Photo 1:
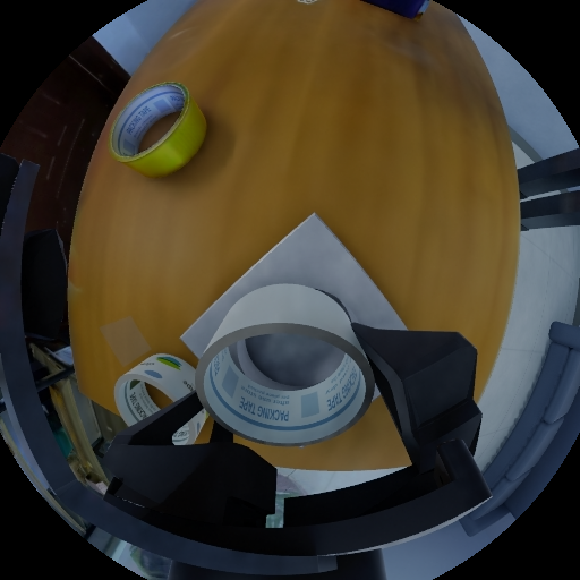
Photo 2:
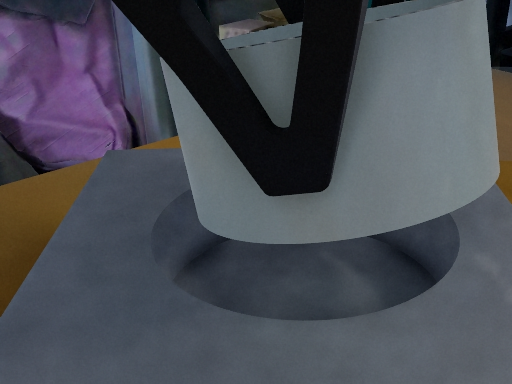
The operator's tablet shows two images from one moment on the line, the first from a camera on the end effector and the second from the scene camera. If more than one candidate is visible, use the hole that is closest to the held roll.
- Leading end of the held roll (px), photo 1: [286, 348]
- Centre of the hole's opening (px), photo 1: [300, 351]
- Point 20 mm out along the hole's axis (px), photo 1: [302, 364]
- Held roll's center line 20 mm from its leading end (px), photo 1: [285, 368]
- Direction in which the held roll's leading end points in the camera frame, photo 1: [0.02, -0.34, 0.94]
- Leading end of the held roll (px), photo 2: [341, 182]
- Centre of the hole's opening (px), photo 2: [302, 224]
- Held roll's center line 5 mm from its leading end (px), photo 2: [339, 166]
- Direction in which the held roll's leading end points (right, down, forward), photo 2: [0.20, 0.94, 0.29]
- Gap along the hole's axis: 12.1 mm
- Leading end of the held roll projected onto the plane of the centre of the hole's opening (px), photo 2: [340, 219]
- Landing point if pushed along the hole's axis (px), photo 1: [287, 342]

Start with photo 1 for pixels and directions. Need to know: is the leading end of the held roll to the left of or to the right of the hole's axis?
Left

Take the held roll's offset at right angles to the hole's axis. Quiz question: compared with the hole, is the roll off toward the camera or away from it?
Toward it

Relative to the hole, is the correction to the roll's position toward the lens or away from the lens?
Away from the lens

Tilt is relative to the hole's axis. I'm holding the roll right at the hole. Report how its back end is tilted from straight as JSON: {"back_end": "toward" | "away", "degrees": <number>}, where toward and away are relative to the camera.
{"back_end": "away", "degrees": 13}

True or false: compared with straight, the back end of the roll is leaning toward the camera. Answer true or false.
false

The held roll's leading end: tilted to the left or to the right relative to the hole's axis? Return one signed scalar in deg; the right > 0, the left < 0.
1
